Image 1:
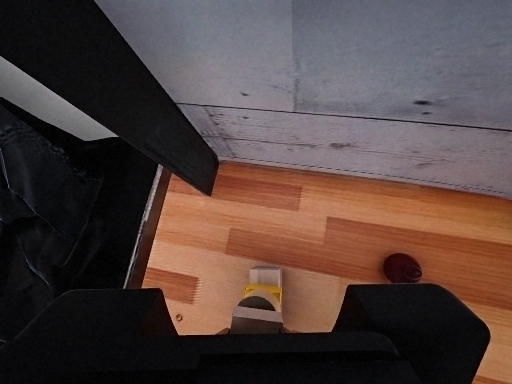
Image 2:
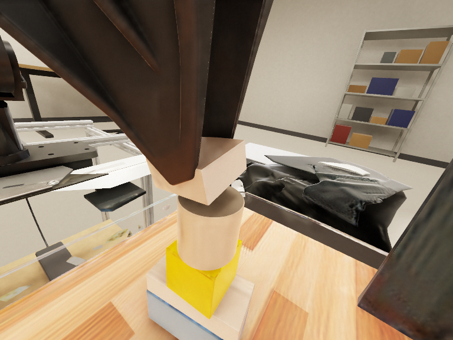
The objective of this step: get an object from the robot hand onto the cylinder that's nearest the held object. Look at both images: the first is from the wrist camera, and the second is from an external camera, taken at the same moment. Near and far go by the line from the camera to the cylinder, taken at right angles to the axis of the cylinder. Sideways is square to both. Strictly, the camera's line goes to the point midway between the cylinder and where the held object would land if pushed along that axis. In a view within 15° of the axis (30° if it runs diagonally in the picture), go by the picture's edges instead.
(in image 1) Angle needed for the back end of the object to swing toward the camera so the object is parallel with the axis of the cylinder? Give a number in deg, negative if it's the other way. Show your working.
Leading end at (254, 332)
10 mm back along its center line: (254, 341)
If it were straight, that would be at (251, 338)
The difference has a component of 1.3 px away from the camera
At about 1.83 px/mm, that's 1.3 / 1.83 = 0.7 mm
Its back end leans asin(0.7 / 10) = 4° that way, so its leading end points toward the camera
Answer: 4
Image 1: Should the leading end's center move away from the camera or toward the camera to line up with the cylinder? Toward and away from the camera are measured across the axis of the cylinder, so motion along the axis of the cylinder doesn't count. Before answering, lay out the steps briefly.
Image 1: leading end at (254, 332), cylinder at (255, 320)
Image 2: leading end at (203, 178), cylinder at (211, 196)
Let g be the gap along the axis, d the offset away from image 1's camera, and s the offset to the right in image 1
s ≈ 2.8 mm
In image 1 it looks 6.2 mm out along the axis: 0.29 g + 0.96 d - 0.03 s = 6.2
In image 2 it looks 7.7 mm out along the axis: 0.85 g + 0.42 d - 0.31 s = 7.7
Solving: g = 8.0 mm, d = 4.1 mm
Answer: Toward
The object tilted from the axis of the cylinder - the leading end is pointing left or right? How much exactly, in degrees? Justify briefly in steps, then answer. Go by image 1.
Leading end at (254, 332)
10 mm back along its center line: (254, 341)
If it were straight, that would be at (251, 338)
The difference has a component of 4.0 px right
At about 1.79 px/mm, that's 4.0 / 1.79 = 2.2 mm
Its back end leans asin(2.2 / 10) = 13° that way, so its leading end points left
Answer: Left, 13°
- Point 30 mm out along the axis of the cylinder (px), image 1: (247, 335)
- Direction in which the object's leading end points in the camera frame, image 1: [-0.02, 0.06, 1.00]
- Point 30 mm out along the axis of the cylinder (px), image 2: (217, 130)
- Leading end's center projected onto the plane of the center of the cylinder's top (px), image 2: (201, 193)
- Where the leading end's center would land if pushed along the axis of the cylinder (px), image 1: (255, 328)
